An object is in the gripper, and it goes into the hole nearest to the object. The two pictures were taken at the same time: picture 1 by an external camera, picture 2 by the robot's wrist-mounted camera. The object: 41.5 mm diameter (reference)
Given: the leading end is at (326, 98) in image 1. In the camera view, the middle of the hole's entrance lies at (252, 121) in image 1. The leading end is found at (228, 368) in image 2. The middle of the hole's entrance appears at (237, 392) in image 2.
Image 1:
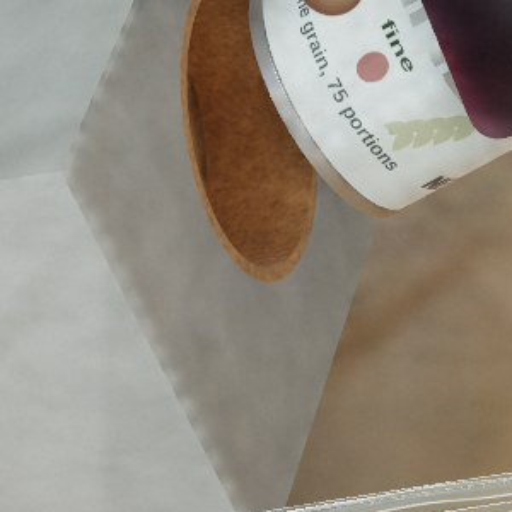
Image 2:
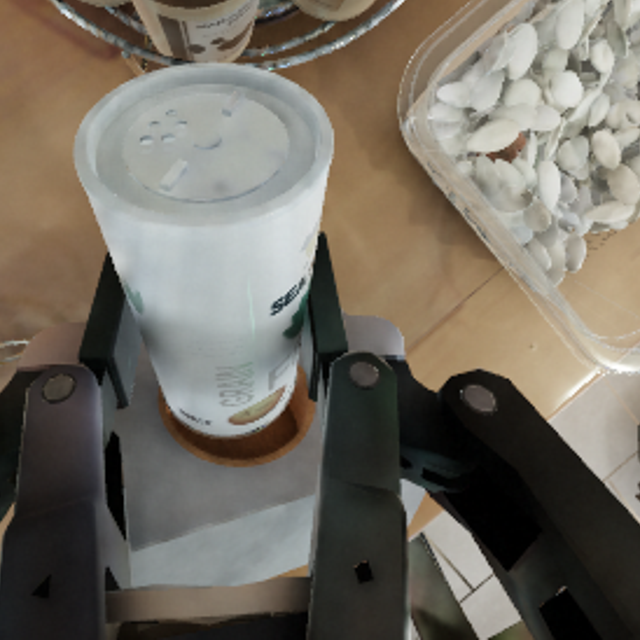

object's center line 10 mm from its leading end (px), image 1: (380, 68)
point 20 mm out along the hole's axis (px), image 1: (371, 103)
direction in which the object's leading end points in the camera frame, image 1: [-0.79, 0.42, 0.45]
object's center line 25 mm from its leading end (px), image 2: (224, 328)
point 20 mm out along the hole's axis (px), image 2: (243, 346)
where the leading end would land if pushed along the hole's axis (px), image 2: (225, 393)
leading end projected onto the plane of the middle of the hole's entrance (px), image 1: (258, 109)

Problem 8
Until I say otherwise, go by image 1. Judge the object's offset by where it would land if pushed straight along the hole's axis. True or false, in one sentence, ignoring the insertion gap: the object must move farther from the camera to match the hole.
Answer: False, it must not move farther from the camera.
